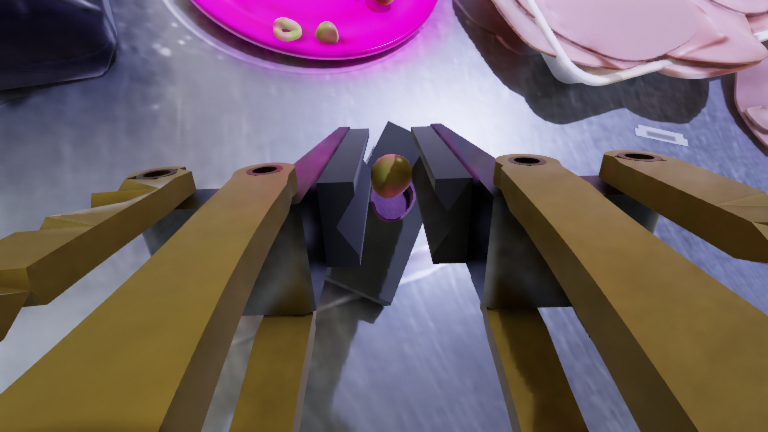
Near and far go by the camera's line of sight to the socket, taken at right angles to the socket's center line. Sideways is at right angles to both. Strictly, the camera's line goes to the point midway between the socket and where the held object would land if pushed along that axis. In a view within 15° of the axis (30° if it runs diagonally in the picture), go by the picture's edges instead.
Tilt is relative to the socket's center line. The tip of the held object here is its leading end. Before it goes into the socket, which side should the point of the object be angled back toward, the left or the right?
It should be angled back toward the left.

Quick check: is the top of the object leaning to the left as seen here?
Yes.

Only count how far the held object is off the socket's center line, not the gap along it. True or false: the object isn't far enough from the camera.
True

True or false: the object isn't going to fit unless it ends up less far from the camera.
False

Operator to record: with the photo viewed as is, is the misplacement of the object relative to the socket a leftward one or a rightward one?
Leftward

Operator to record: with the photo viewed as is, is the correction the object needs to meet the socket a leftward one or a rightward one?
Rightward

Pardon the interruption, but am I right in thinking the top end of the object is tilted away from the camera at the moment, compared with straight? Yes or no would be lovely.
Yes
